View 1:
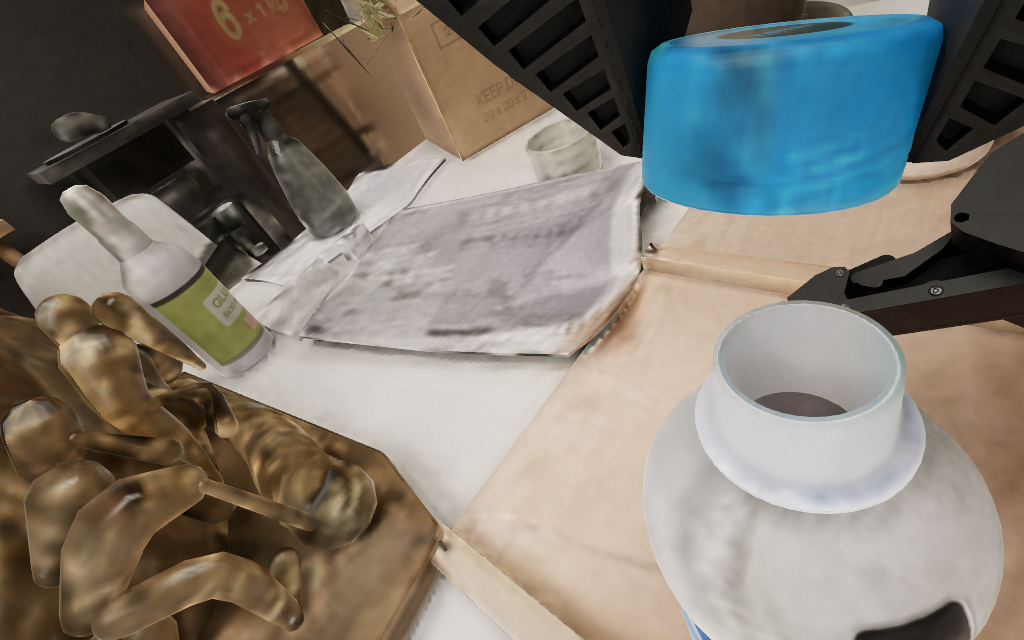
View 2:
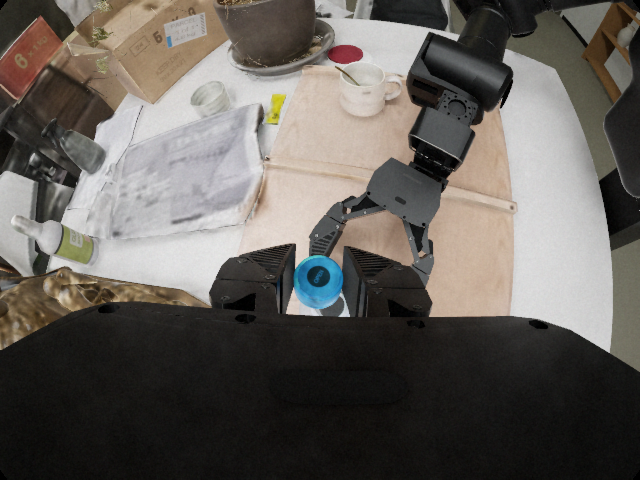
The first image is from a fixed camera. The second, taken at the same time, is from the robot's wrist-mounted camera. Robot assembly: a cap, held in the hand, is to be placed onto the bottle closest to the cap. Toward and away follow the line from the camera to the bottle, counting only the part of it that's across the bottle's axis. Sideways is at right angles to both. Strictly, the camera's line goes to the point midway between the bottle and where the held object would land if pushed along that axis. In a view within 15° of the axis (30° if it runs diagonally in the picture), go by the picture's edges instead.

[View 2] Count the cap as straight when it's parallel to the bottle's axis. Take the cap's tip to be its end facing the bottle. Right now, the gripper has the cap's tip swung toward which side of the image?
Left
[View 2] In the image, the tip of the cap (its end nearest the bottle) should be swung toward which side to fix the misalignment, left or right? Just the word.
right
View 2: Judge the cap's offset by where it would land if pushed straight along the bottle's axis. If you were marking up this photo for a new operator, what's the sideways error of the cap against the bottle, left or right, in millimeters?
Left, 6 mm
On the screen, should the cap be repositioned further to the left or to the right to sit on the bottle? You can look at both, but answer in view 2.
It should be repositioned further to the right.
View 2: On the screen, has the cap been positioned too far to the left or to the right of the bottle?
It has been positioned too far to the left.
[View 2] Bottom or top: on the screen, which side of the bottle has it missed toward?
top
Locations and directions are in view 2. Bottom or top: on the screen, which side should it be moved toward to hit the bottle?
bottom
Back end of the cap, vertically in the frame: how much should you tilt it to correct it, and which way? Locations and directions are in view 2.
14.0°, down
